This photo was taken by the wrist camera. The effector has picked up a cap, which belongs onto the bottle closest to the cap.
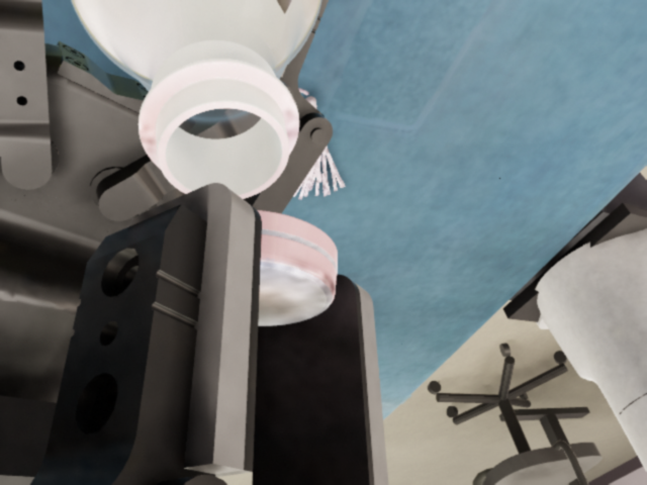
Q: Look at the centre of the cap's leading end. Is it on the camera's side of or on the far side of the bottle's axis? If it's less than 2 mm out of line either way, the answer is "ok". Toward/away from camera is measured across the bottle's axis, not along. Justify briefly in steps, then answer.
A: Leading end at (255, 253), bottle at (225, 156)
Gap along the axis ≈ 21.3 mm
Pushed straight on, it lands at (241, 169)
Its miss has a component of 14.7 px away from the camera
Scale that way ≈ 3.92 px/mm
Offset = 14.7 / 3.92 = 3.8 mm
So: Far side
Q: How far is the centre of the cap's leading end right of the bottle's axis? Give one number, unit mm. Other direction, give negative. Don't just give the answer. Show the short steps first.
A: Leading end at (255, 253), bottle at (225, 156)
Gap along the axis ≈ 21.3 mm
Pushed straight on, it lands at (241, 169)
Its miss has a component of 13.9 px right
Scale that way ≈ 5.25 px/mm
Offset = 13.9 / 5.25 = 2.6 mm
So: 2.6
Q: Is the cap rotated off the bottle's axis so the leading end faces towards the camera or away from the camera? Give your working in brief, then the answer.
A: If it were straight, the cap would be seen about 51° from end-on
It's seen about 62° from end-on
Its back end leans 62 - 51 = 11° away from the camera, so its leading end points towards the camera
So: Towards
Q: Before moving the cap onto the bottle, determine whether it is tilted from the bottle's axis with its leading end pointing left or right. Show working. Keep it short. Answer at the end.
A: Leading end at (255, 253)
10 mm back along its center line: (250, 307)
If it were straight, that would be at (263, 300)
The difference has a component of 13.3 px left
At about 6.22 px/mm, that's 13.3 / 6.22 = 2.1 mm
Its back end leans asin(2.1 / 10) = 12° that way, so its leading end points right
So: Right
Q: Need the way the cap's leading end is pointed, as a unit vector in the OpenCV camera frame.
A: [0.02, -0.87, 0.49]
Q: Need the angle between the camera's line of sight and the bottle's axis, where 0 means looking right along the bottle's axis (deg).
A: 41°
